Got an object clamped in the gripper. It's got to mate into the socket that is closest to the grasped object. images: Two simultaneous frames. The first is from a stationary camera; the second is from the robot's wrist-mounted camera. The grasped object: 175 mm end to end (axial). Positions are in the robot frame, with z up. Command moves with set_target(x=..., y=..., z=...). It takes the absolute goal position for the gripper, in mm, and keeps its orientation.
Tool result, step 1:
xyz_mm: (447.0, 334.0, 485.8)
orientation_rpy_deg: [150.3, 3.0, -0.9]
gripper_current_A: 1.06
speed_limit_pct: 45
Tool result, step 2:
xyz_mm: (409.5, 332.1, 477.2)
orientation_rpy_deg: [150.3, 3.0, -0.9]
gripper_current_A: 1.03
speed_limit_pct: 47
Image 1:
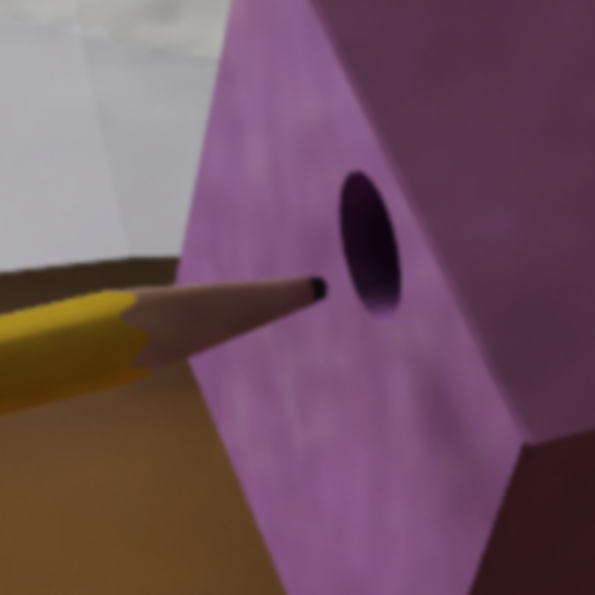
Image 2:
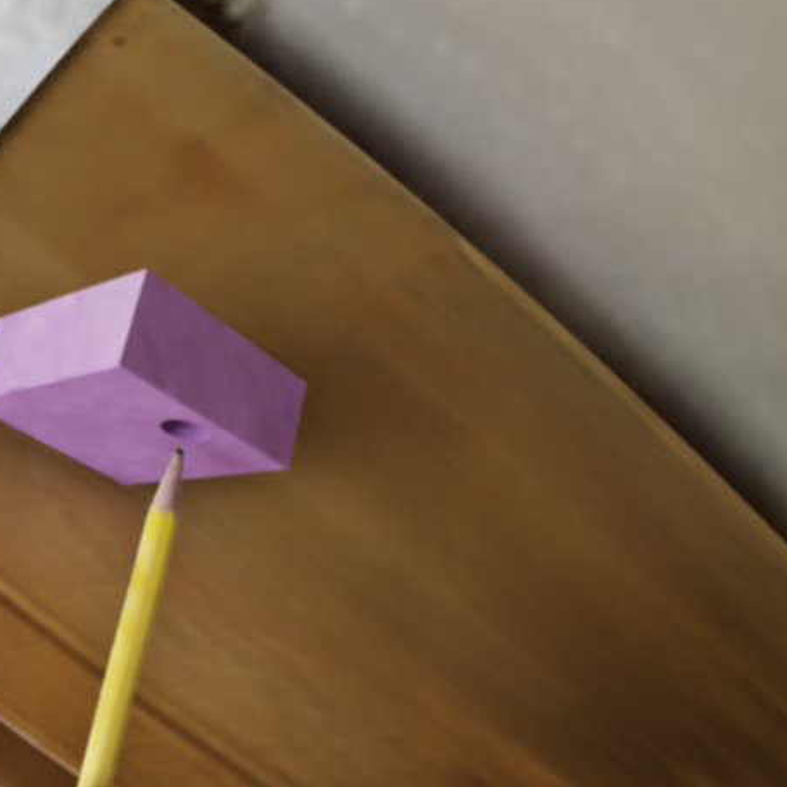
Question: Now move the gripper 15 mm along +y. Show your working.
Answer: Now at (409.5, 332.1, 477.2)
Move by (0.0, 15.0, 0.0)
x: 409.5 + 0.0 = 409.5
y: 332.1 + 15.0 = 347.1
z: 477.2 + 0.0 = 477.2
So: set_target(x=409.5, y=347.1, z=477.2)
